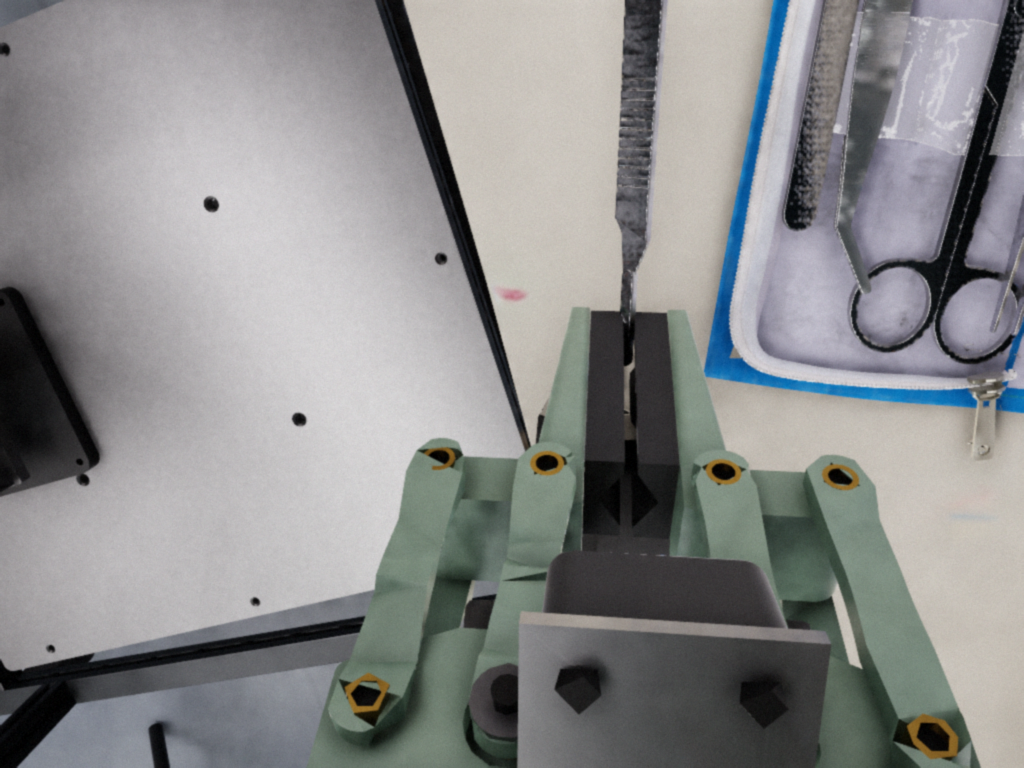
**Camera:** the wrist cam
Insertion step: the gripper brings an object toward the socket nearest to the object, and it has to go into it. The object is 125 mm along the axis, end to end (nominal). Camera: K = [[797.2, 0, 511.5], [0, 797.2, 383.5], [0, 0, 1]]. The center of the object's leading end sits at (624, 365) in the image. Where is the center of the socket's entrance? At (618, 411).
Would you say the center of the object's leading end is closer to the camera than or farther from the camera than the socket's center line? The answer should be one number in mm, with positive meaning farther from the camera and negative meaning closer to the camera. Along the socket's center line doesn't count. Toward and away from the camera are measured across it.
2

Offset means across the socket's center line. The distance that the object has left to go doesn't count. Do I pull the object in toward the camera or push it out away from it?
Pull it in toward the camera, 2 mm.

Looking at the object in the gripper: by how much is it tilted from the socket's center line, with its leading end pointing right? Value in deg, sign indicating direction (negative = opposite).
3.9

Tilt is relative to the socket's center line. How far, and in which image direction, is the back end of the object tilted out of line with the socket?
3.9° to the left

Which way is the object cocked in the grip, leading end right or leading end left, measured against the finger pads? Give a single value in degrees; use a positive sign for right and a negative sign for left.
-0.4
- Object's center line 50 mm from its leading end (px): (637, 145)
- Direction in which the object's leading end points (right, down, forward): [-0.01, 0.95, 0.33]
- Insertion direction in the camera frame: [-0.08, 0.95, 0.31]
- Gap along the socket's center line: 11 mm
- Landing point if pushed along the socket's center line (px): (619, 408)
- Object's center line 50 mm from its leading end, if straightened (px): (652, 146)
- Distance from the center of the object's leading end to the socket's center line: 3 mm
